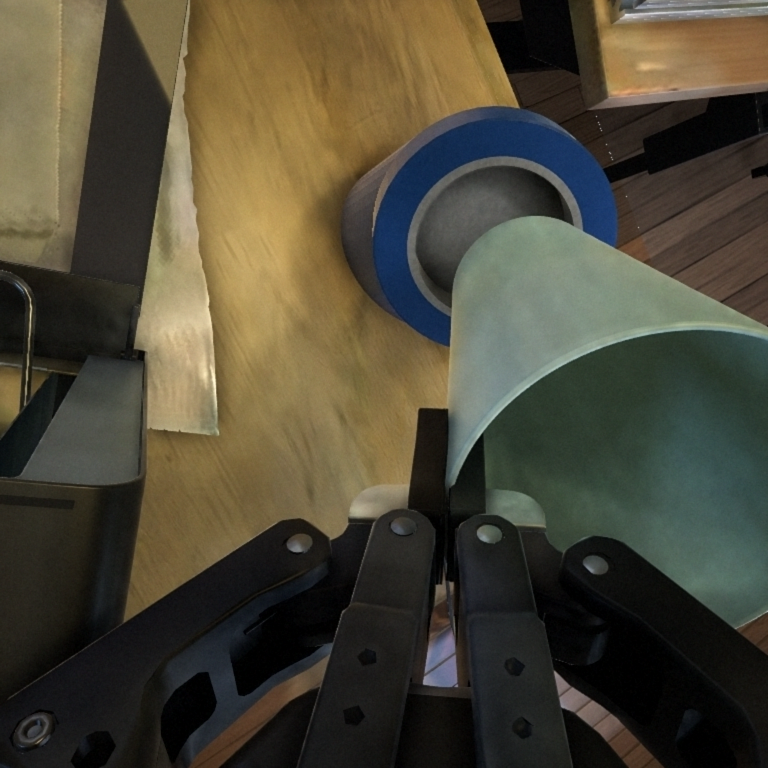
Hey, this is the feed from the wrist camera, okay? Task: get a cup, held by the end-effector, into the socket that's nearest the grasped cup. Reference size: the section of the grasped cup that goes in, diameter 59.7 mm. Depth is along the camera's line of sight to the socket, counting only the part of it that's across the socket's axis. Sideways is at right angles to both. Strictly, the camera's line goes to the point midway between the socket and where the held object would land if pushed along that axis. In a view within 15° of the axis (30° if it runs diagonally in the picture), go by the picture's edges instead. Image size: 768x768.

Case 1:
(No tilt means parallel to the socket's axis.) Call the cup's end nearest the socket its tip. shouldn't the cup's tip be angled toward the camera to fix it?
yes

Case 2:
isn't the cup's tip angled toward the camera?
no

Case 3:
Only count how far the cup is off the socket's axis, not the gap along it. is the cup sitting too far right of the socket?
yes

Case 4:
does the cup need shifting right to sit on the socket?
no

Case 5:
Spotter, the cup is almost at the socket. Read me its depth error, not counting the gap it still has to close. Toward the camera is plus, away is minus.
-7.7 mm

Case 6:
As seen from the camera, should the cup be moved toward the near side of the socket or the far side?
near
